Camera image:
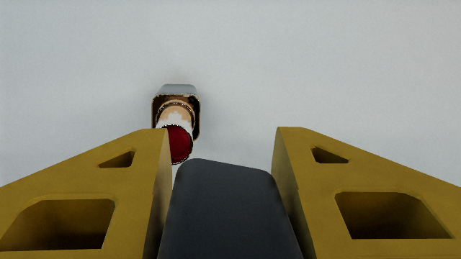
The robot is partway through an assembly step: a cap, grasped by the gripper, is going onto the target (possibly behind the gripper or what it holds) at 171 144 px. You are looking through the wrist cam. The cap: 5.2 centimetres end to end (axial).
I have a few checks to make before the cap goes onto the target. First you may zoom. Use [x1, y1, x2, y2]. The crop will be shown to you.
[100, 39, 320, 259]
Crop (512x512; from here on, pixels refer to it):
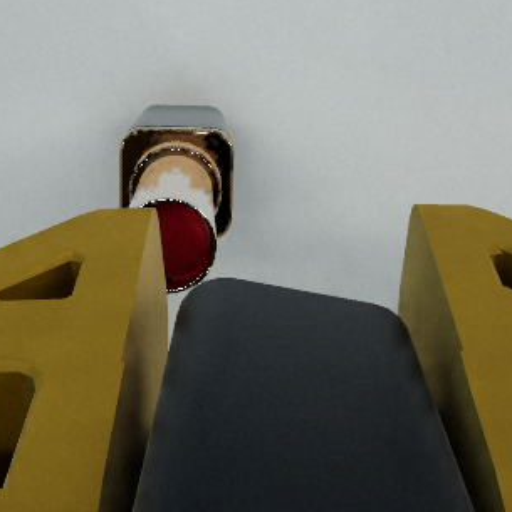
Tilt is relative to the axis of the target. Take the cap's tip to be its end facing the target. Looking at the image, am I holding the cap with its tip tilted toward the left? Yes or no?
No
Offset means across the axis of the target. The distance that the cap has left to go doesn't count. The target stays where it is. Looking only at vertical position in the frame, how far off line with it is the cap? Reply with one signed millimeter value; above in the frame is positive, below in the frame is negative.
-3.4 mm
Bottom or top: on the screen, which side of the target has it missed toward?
bottom
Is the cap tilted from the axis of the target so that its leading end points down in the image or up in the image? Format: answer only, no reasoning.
up
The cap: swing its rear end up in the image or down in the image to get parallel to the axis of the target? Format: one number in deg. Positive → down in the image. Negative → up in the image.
-5.7
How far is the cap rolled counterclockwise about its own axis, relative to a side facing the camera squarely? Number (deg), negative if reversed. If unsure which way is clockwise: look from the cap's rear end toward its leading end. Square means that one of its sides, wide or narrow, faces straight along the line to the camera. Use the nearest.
-13.4
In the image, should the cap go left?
Yes
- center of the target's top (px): (167, 246)
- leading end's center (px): (280, 398)
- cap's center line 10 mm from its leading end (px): (283, 482)
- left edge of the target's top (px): (116, 247)
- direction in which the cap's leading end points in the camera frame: [-0.04, -0.27, 0.96]
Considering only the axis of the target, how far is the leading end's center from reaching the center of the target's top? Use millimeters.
Unclear from nearly end-on: roughly 27 to 38 mm. A look from the side would help.
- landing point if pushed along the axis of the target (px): (254, 280)
